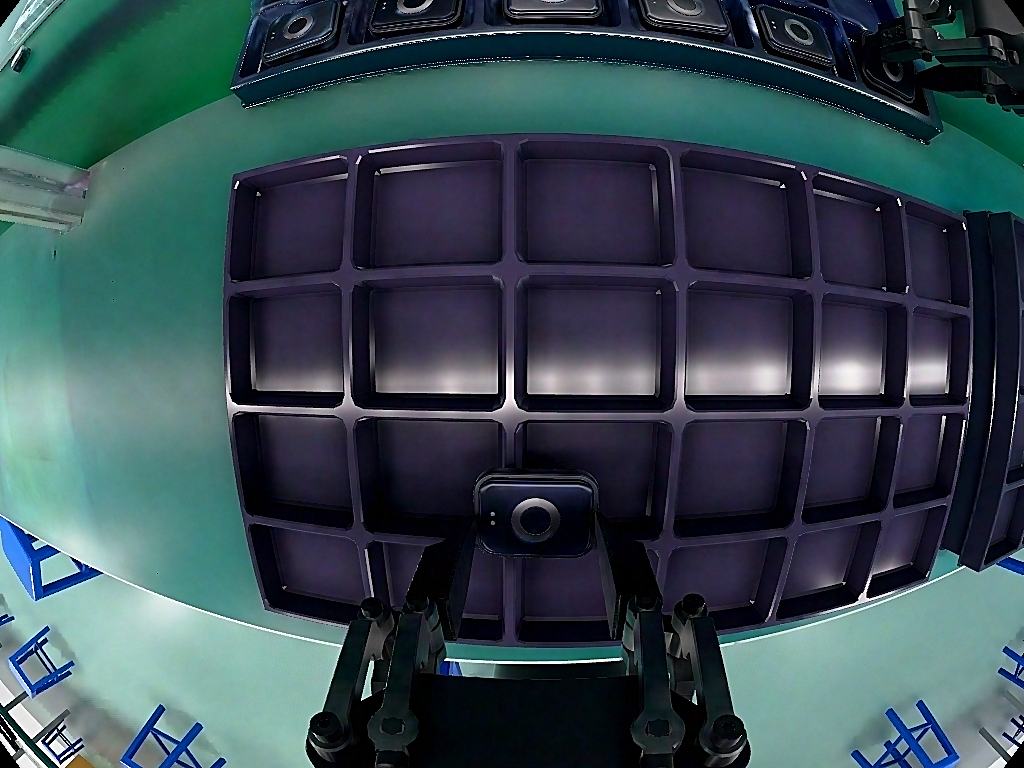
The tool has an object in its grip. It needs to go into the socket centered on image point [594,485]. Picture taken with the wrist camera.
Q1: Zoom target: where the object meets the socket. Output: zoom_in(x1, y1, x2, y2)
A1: zoom_in(290, 288, 770, 768)
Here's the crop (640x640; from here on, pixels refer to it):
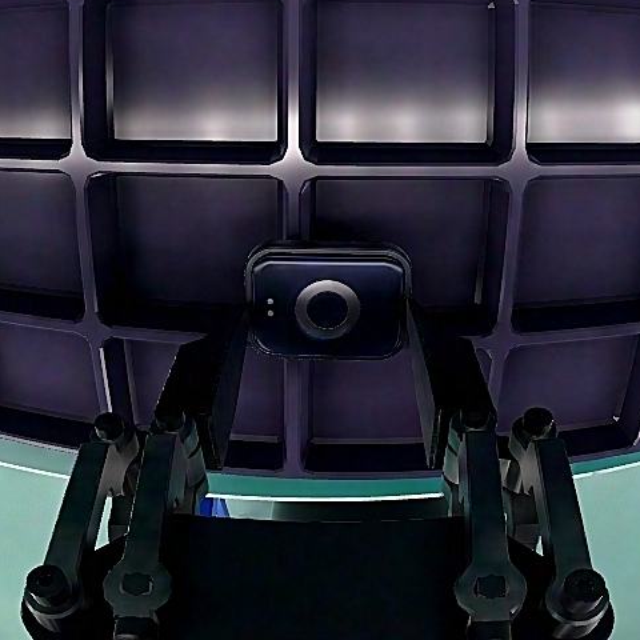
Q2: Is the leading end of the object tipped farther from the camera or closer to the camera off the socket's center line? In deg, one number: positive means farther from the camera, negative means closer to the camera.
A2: 0.0
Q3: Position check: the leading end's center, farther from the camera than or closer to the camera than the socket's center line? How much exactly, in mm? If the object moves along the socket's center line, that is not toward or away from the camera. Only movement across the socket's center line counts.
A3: 6.0 mm farther
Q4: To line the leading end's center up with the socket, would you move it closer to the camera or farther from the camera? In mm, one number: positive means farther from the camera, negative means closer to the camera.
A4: -6.0
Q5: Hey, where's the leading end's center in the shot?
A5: (328, 296)
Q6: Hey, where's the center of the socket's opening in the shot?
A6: (405, 262)
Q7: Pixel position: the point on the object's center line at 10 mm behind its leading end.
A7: (327, 309)
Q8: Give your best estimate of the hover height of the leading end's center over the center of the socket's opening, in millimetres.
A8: 2.9
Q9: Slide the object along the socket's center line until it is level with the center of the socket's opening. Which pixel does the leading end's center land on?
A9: (328, 293)
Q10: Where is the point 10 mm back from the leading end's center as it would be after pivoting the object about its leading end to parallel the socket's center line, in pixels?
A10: (327, 309)
